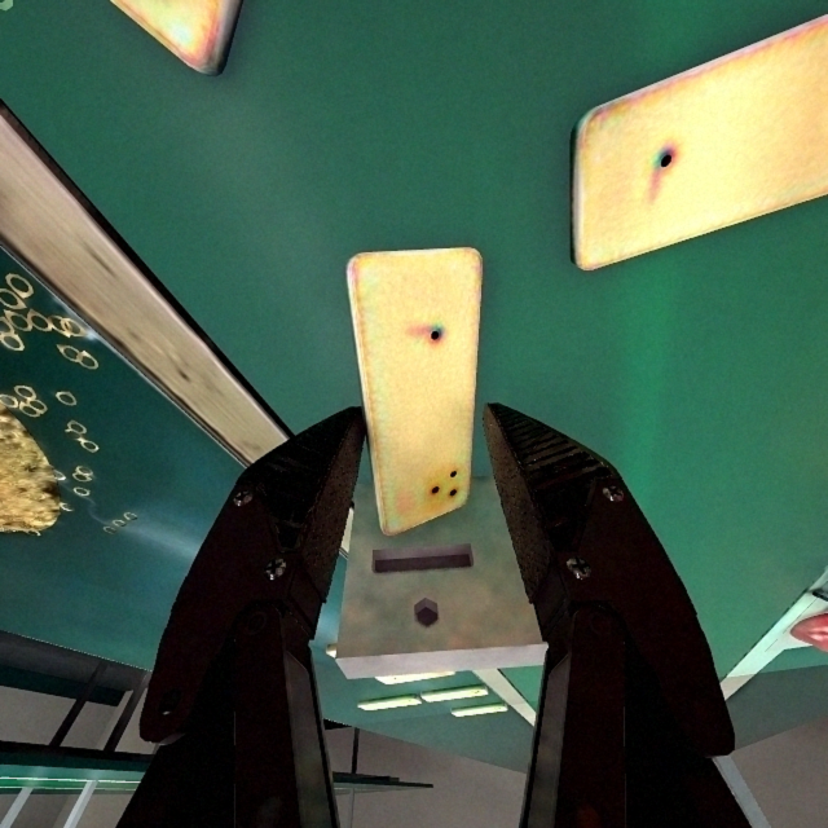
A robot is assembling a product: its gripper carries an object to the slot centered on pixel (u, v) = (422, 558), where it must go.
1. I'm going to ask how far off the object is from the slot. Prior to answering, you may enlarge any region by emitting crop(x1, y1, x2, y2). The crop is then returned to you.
crop(190, 280, 620, 710)
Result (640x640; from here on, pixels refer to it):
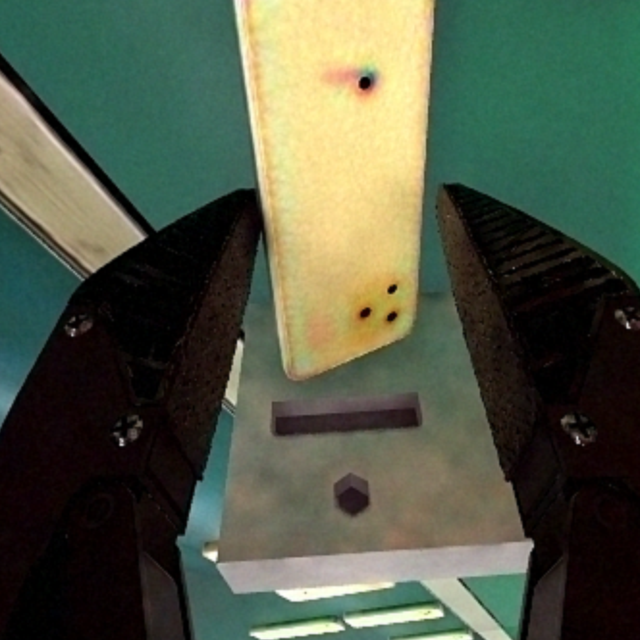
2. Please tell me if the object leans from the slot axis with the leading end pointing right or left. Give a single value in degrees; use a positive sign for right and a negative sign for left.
0
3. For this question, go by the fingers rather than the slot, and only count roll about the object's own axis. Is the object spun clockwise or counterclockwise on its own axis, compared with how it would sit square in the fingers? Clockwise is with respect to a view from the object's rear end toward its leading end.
Counterclockwise
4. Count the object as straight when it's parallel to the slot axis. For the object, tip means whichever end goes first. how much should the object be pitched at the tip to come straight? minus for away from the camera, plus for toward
-9°
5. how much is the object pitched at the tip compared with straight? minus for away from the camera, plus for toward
+9°
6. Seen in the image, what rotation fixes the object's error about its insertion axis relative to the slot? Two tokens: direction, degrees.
clockwise 24
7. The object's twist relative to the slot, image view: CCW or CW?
CCW
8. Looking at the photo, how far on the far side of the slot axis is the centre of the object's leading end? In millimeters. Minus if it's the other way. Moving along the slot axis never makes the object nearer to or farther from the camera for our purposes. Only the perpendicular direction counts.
+9.9
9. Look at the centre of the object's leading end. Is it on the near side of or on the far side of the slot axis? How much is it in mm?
Far side, 9.9 mm
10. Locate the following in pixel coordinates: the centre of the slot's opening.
(346, 413)
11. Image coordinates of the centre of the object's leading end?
(351, 351)
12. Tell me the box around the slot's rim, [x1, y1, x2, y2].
[269, 392, 424, 437]
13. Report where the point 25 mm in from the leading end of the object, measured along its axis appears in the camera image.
(349, 296)
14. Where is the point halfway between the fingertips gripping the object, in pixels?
(348, 189)
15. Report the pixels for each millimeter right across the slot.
2.8
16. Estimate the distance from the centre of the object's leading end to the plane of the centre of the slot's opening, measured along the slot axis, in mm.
23.6 mm
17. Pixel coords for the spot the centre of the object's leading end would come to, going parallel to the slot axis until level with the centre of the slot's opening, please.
(352, 388)
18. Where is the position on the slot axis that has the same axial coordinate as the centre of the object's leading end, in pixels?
(344, 378)
